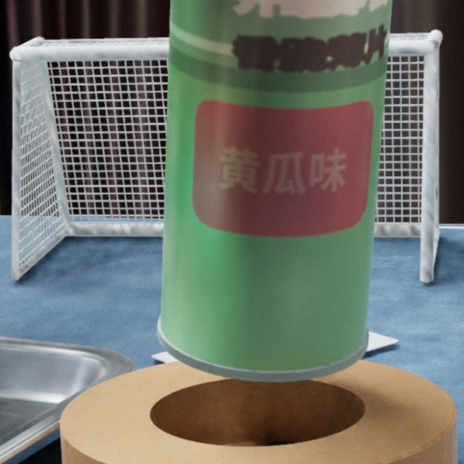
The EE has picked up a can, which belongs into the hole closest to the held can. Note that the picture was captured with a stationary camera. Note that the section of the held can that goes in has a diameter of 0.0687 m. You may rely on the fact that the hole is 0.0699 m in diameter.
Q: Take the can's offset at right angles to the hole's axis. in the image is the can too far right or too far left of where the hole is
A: too far right

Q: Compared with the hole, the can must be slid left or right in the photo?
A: Left

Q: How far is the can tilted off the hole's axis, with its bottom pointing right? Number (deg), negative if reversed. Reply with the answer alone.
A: -4

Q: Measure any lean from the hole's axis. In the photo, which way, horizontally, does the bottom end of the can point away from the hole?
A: Left

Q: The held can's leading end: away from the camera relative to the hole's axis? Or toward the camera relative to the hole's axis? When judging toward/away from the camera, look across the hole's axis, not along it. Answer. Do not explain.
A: away

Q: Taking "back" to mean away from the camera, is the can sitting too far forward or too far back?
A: too far back

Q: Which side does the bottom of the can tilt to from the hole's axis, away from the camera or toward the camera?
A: away

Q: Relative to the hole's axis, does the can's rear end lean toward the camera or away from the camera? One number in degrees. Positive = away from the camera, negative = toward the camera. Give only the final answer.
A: -8
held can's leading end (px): [262, 336]
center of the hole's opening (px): [257, 409]
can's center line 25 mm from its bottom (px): [266, 265]
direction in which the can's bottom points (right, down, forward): [-0.04, 0.92, 0.40]

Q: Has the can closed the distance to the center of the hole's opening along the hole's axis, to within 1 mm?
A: no
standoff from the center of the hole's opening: 2.26 cm
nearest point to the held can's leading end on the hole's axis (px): [255, 343]
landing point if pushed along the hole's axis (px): [264, 402]
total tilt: 9°
